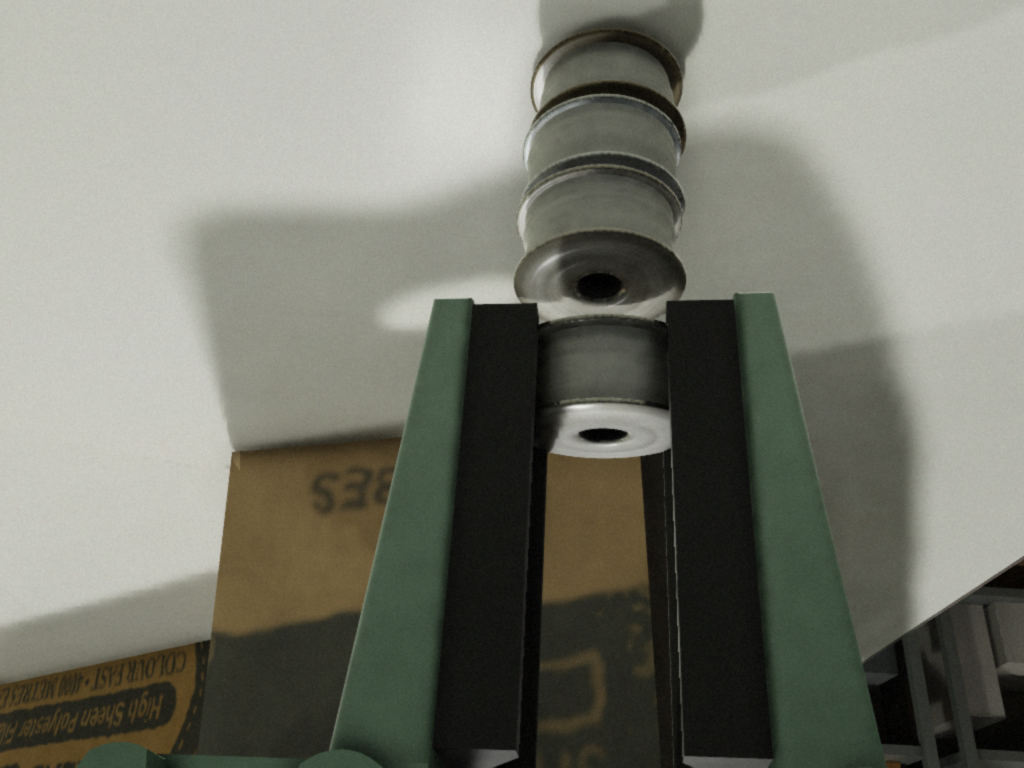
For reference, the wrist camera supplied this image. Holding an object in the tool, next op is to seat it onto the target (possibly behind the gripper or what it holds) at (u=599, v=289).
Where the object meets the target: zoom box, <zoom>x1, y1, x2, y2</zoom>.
<zoom>370, 200, 750, 580</zoom>
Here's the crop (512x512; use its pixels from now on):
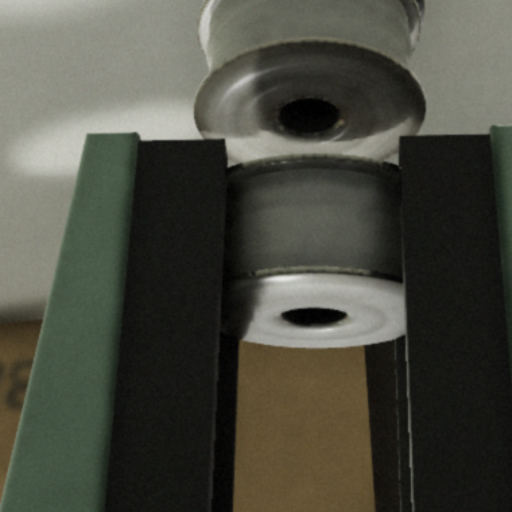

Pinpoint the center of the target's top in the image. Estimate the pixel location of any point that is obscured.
x=308, y=121

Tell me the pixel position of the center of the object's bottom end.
x=314, y=195

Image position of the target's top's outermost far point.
x=309, y=184

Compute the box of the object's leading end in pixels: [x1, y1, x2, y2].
[193, 145, 436, 237]

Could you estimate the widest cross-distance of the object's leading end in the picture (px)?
243 px

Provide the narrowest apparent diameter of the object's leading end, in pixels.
92 px

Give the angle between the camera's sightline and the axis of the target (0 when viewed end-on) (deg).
54°

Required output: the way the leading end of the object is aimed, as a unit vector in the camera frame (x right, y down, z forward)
[0.03, -0.94, 0.34]

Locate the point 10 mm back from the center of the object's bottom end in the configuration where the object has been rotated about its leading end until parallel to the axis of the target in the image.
x=315, y=292

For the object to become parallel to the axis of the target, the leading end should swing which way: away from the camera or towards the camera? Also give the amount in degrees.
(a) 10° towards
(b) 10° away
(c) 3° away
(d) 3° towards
b

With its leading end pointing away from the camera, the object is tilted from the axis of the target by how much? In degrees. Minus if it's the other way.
-10

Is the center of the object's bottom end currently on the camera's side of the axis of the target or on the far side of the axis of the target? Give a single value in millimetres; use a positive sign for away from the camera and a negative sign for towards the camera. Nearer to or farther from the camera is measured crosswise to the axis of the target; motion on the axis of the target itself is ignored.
-0.6

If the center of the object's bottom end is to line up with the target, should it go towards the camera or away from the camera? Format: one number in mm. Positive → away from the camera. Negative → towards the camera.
0.6

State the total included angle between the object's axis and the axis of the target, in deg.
10°
